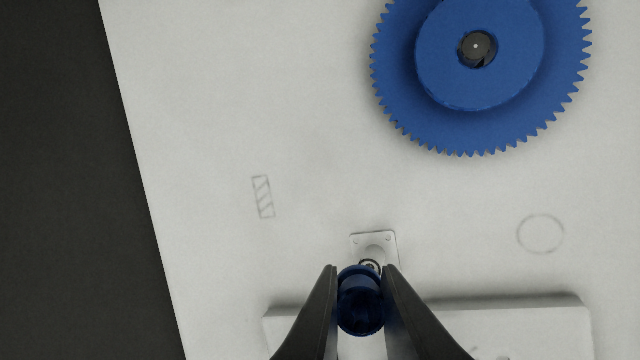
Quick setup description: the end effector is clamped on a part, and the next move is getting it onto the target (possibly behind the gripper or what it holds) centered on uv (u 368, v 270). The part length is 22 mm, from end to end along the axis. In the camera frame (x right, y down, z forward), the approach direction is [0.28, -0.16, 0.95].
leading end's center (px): (358, 287)
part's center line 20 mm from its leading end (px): (361, 323)
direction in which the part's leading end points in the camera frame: [0.07, -0.11, 0.99]
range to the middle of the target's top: 12.5 cm
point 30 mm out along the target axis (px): (351, 316)
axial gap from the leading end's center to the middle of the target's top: 19.0 mm
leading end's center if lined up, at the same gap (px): (358, 296)
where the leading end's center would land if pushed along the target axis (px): (368, 262)
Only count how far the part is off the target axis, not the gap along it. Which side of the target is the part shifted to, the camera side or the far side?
The camera side, 2.6 mm.
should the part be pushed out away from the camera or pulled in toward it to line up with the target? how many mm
pushed out away from the camera, 2.6 mm
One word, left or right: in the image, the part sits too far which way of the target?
left
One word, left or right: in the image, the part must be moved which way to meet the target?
right
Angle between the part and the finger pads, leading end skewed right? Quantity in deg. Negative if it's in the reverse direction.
0.0
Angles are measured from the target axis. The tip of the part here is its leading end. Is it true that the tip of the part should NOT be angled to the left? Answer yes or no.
yes
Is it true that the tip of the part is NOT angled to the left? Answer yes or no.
no
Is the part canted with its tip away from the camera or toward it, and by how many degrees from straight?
Tip away from the camera, 6.8°
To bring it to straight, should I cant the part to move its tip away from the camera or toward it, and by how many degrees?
Tip toward the camera, 6.8°
